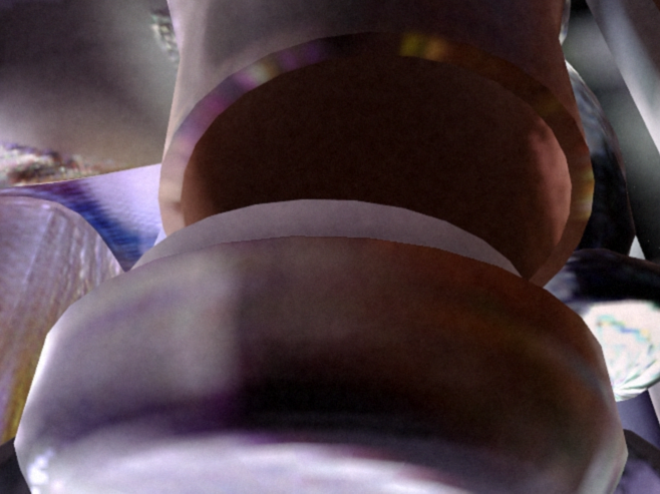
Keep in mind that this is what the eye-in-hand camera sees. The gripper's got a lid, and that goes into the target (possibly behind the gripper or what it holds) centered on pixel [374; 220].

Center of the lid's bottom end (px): (326, 335)
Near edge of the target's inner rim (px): (378, 53)
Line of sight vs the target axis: 45°
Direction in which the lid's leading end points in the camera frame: [0.00, -0.75, 0.66]
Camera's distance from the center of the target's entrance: 13.9 cm
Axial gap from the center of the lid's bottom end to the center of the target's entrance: 26.4 mm
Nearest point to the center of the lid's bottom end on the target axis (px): (379, 335)
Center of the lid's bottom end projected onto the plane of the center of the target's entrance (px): (328, 220)
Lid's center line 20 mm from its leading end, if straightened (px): (323, 450)

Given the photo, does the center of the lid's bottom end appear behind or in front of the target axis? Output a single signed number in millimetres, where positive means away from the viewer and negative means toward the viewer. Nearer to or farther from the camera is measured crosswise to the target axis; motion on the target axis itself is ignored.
-0.2

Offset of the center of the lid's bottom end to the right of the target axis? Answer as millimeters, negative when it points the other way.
-8.6

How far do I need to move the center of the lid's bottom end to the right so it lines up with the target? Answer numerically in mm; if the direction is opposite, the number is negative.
8.6

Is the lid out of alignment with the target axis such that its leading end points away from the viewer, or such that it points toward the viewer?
Toward

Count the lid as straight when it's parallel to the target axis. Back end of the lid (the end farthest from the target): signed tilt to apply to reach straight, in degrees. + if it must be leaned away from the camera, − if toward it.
-5°
